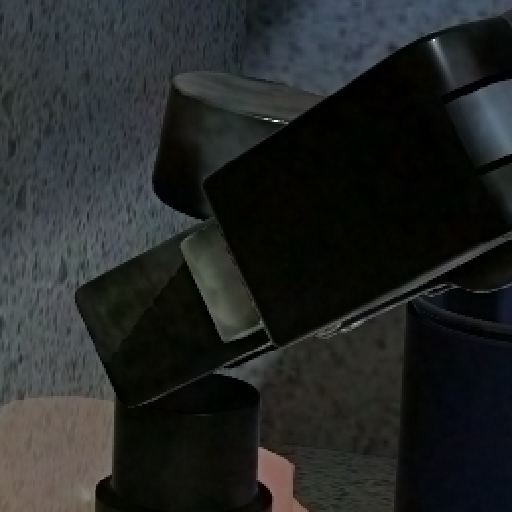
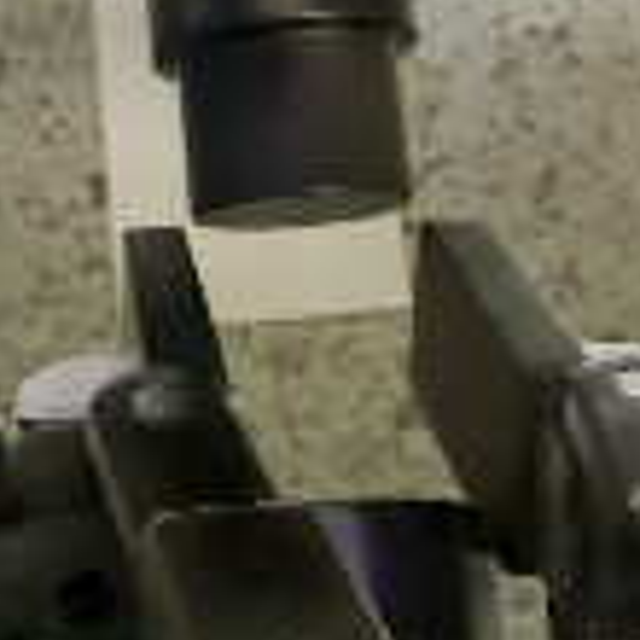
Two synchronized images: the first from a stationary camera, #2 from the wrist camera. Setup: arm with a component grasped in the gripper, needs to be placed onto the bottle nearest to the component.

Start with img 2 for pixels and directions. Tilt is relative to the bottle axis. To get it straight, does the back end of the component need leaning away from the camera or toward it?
Away from the camera
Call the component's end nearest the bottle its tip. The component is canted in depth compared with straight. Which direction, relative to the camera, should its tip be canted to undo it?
Toward the camera
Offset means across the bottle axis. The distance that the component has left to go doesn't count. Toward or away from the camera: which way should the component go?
Away from the camera
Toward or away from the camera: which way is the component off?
Toward the camera
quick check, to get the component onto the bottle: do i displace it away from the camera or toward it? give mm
away from the camera, 7.4 mm
